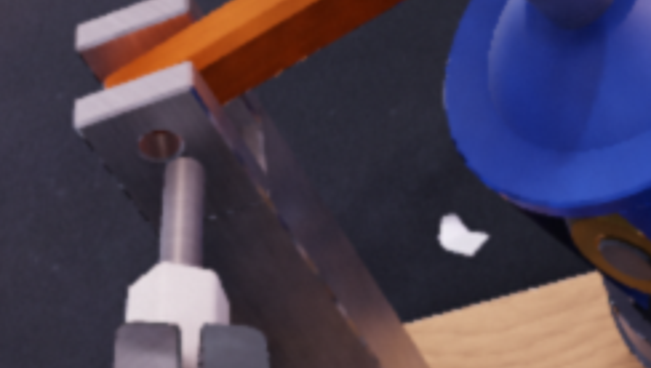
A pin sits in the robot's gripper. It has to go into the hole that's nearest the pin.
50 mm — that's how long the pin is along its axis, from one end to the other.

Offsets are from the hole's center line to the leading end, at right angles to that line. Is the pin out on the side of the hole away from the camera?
Yes
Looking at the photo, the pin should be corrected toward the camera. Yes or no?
Yes
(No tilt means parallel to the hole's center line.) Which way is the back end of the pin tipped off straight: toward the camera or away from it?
The back end is tipped toward the camera.
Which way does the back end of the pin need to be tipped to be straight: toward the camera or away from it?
The back end needs to be tipped away from the camera.
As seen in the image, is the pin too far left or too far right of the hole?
Too far right
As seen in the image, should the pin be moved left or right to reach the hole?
Left
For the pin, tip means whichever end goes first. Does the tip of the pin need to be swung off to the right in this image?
No.
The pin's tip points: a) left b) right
b
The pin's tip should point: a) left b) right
a
